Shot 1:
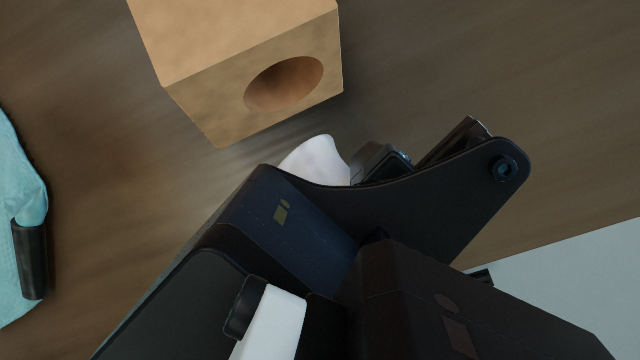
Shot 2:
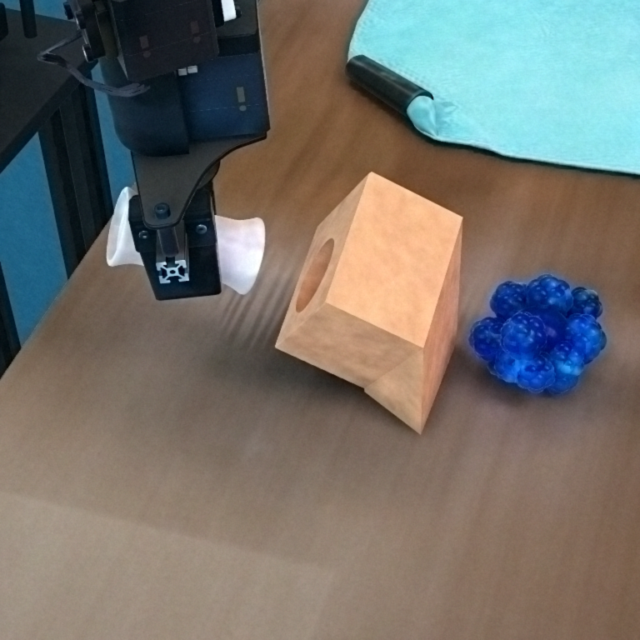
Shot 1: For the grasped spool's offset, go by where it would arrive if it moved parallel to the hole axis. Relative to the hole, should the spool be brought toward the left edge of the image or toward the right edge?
It should be brought toward the right edge.
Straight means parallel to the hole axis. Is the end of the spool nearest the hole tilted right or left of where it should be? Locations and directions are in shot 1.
left
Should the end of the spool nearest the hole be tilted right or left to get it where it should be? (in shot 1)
right
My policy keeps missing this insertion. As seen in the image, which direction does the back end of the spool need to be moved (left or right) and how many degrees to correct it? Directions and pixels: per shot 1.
Left, 14 degrees
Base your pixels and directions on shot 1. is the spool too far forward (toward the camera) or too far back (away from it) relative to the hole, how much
too far back, 18.7 mm
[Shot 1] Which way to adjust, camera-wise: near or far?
Near.
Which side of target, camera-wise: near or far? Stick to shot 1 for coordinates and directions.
Far.
